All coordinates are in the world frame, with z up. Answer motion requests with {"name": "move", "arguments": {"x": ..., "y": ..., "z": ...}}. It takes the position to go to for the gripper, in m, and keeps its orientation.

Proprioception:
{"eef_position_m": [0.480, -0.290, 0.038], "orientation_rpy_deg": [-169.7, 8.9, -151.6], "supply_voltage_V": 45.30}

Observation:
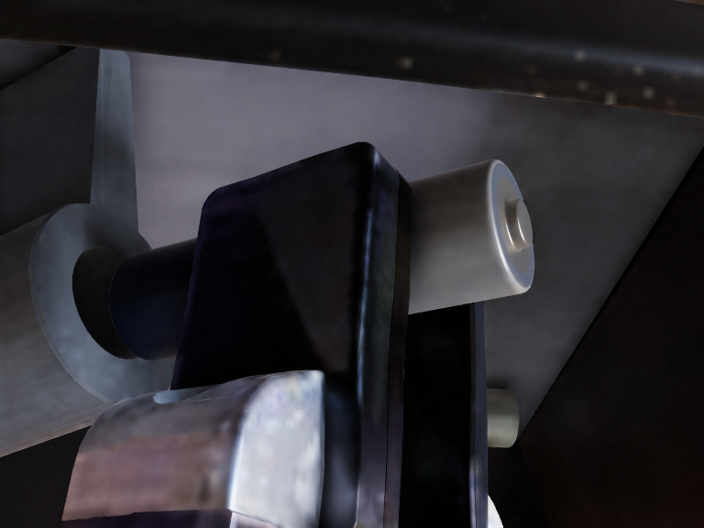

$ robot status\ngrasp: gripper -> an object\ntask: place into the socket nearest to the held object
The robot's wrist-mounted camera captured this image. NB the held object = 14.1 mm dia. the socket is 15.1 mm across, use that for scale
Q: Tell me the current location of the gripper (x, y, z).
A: [0.480, -0.290, 0.038]

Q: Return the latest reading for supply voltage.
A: 45.30 V

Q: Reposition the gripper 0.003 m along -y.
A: {"name": "move", "arguments": {"x": 0.480, "y": -0.293, "z": 0.038}}
